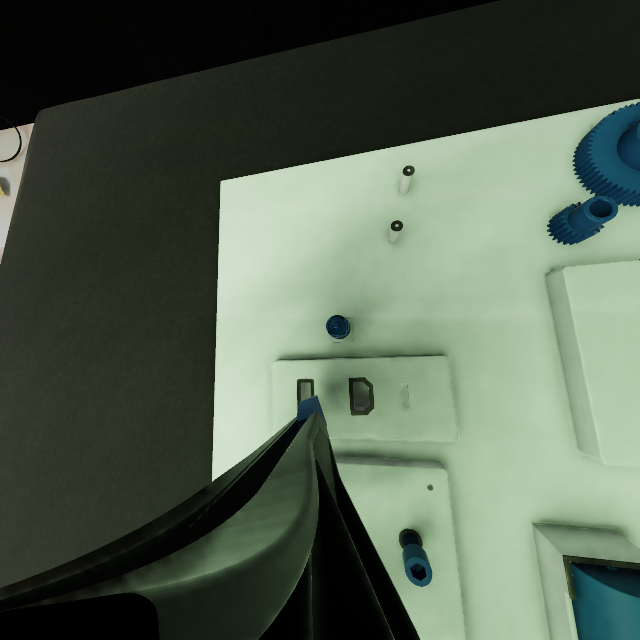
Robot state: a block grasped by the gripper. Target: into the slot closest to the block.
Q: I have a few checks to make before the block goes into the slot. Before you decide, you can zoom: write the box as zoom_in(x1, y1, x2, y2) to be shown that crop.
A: zoom_in(270, 350, 370, 450)
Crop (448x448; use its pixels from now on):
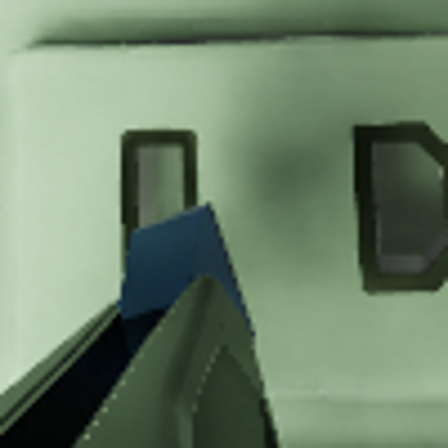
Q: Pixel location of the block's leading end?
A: (210, 274)
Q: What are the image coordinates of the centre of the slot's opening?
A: (160, 211)
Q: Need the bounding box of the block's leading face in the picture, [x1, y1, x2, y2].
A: [167, 201, 255, 349]
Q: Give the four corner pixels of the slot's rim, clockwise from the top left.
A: (134, 145), (182, 145), (186, 279), (137, 278)
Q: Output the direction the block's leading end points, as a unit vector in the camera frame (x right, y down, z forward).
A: [0.19, 0.07, 0.98]
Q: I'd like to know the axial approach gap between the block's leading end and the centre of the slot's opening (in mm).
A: 12 mm
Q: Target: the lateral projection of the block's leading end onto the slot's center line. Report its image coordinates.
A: (139, 229)
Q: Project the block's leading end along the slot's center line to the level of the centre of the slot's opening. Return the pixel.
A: (226, 253)
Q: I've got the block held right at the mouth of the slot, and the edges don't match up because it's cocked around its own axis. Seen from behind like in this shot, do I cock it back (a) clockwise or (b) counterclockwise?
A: a
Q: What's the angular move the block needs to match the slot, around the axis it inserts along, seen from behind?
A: 17 degrees clockwise
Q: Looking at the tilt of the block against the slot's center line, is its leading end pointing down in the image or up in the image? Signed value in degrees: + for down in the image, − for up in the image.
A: -4
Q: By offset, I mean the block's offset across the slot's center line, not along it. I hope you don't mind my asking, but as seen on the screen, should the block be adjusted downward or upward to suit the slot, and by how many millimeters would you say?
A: Upward, 6 mm
